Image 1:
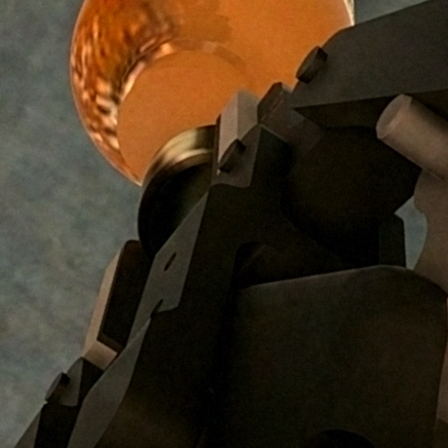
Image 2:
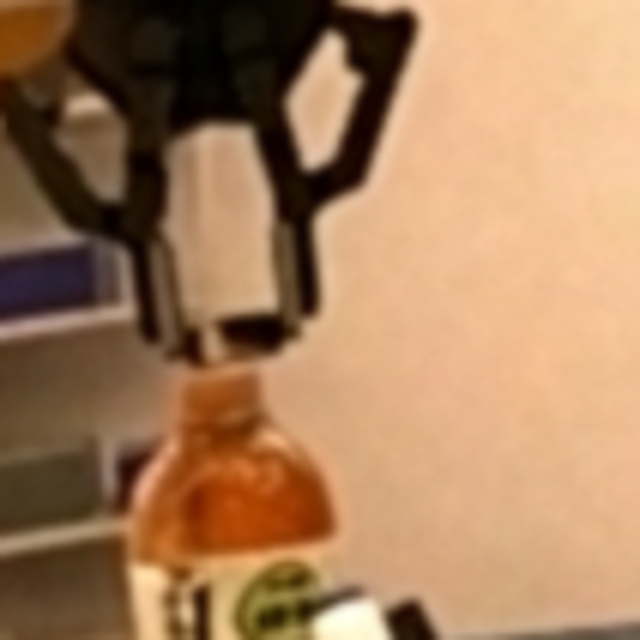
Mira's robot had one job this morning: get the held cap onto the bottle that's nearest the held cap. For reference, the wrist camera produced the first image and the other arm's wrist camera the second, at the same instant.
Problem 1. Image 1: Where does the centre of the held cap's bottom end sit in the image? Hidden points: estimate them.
(220, 197)

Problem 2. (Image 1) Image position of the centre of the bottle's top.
(183, 134)

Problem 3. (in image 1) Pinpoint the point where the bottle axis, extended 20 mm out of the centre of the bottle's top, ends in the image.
(167, 173)

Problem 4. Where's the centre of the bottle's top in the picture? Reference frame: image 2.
(219, 374)

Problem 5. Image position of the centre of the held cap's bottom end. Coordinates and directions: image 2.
(237, 362)

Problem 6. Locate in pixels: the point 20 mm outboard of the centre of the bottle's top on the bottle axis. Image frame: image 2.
(214, 310)

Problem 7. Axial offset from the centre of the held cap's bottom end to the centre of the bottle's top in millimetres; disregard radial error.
2.4 mm

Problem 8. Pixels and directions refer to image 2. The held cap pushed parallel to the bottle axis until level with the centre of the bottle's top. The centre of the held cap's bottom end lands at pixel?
(238, 370)

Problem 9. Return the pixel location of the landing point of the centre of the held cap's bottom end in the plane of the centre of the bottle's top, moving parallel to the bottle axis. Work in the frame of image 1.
(221, 192)

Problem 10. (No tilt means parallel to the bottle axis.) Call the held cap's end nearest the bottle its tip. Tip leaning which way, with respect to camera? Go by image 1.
Away from the camera.

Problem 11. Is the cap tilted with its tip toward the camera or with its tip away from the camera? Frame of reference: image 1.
It's tilted 2° with its tip away from the camera.

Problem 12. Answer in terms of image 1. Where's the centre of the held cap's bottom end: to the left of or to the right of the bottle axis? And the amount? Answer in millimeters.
right, 10.2 mm

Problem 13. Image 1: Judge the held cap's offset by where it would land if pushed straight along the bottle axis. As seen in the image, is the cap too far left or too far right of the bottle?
Too far right

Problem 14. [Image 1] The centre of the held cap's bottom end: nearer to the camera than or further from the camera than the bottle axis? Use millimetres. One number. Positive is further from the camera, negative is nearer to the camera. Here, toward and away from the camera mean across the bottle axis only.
9.0

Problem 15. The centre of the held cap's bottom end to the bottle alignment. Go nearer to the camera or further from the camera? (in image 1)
nearer

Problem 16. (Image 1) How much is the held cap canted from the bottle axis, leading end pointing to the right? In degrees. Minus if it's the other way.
-7

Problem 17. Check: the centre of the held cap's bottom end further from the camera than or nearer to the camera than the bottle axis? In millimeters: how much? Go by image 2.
further, 12.2 mm
